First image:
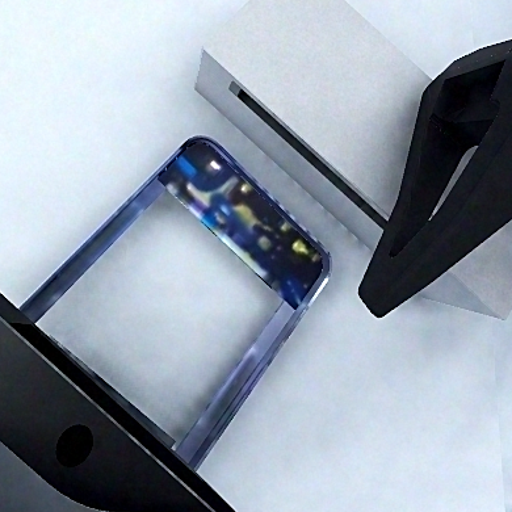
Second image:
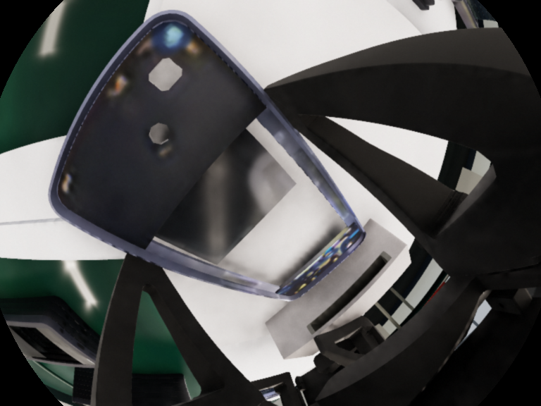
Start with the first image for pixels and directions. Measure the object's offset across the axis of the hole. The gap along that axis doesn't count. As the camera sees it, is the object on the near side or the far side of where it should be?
the far side
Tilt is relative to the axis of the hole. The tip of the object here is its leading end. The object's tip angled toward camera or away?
away
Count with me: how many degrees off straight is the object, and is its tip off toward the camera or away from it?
5 degrees, away from the camera.
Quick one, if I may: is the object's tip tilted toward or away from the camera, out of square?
Away
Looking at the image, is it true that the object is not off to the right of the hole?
Yes
